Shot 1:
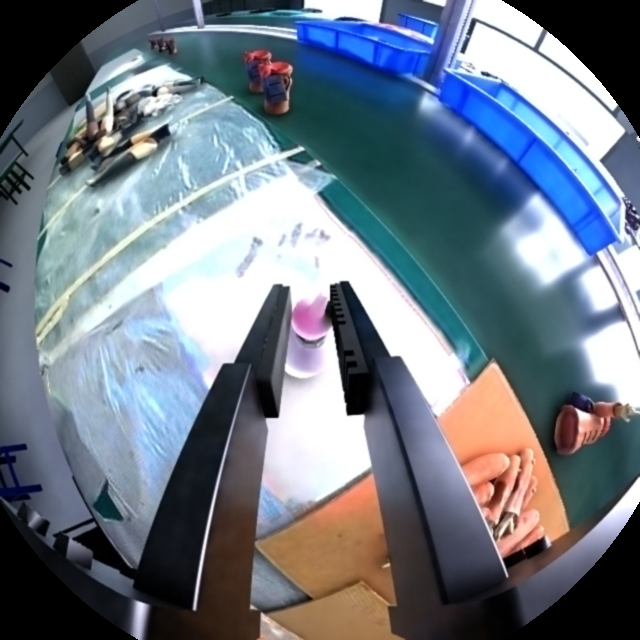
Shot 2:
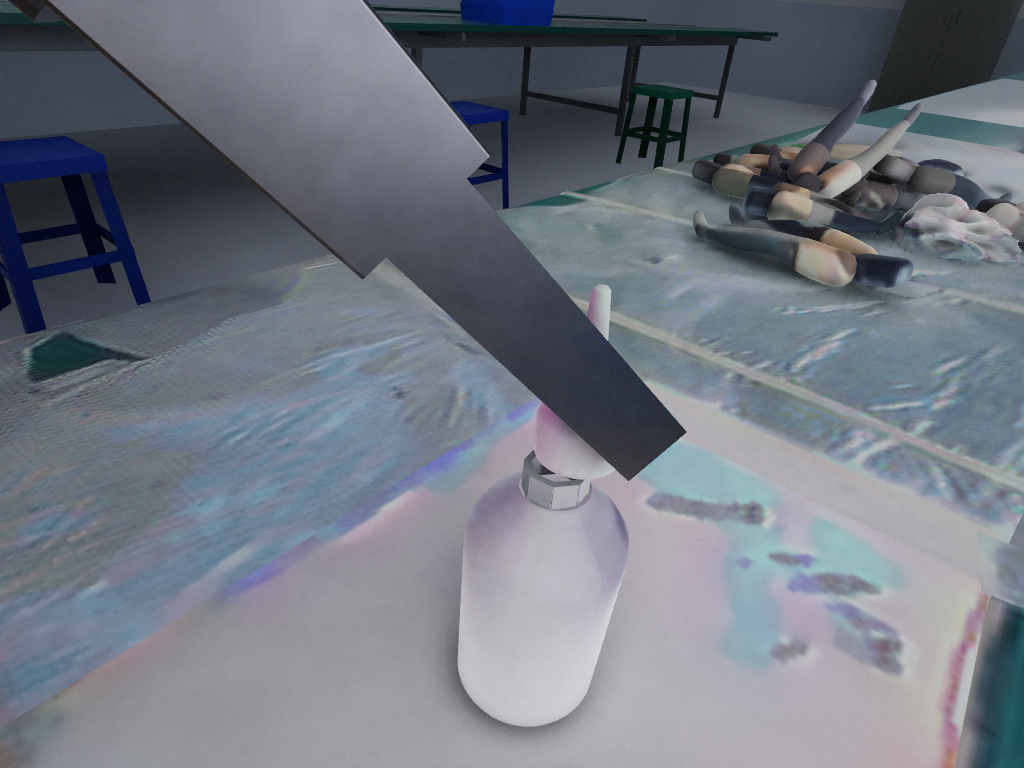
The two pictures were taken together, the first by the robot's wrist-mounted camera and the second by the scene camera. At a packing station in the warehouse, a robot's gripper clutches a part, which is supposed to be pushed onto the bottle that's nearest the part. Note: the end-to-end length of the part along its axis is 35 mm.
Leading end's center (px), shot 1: (311, 320)
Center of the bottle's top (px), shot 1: (311, 330)
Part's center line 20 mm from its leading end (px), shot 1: (317, 306)
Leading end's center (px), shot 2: (577, 451)
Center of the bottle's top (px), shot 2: (557, 464)
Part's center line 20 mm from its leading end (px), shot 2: (590, 364)
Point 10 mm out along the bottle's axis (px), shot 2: (563, 421)
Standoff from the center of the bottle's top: 3 mm
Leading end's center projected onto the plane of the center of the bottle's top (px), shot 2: (576, 462)
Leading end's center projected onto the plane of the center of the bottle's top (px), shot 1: (311, 321)

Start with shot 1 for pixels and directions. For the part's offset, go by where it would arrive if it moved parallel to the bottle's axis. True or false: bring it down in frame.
True

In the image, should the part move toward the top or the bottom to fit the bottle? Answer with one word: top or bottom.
bottom

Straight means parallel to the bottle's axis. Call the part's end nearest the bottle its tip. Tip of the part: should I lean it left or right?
Right.

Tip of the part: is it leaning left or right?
Left.

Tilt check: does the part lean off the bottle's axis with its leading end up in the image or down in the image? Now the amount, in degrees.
3.1 degrees up

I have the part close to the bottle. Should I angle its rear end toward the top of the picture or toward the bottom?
Top

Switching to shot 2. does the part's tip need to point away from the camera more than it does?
no

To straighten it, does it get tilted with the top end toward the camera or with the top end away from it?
Top away
